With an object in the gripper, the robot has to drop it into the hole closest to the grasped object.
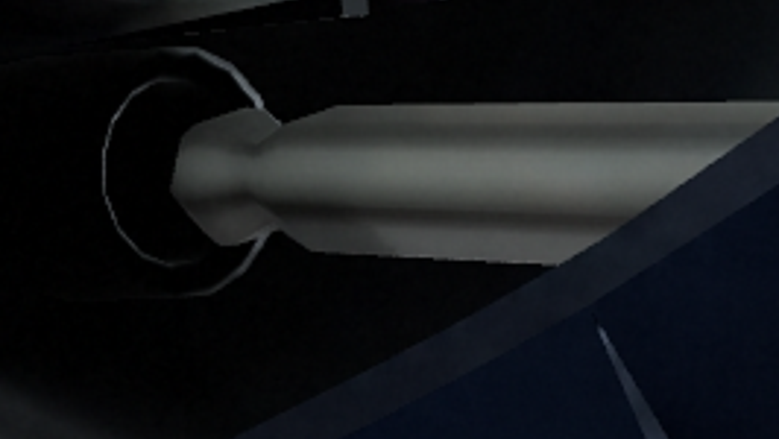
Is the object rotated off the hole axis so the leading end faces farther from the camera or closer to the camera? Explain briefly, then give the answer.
If it were straight, the object would be seen about 39° from end-on
It's seen about 34° from end-on
Its rear end leans 39 - 34 = 5° closer to the camera, so its leading end points farther from the camera
=> Farther
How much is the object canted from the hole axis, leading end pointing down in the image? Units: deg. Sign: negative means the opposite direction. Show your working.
Leading end at (205, 175)
30 mm back along its center line: (445, 181)
If it were straight, that would be at (469, 160)
The difference has a component of 19.2 px down in the image
At about 14.18 px/mm, that's 19.2 / 14.18 = 1.4 mm
Its rear end leans asin(1.4 / 30) = 3° that way, so its leading end points up in the image
=> -3
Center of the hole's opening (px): (183, 171)
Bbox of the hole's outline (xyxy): [108, 75, 257, 267]
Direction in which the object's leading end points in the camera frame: [-0.57, 0.08, 0.81]
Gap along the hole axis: 2.9 mm
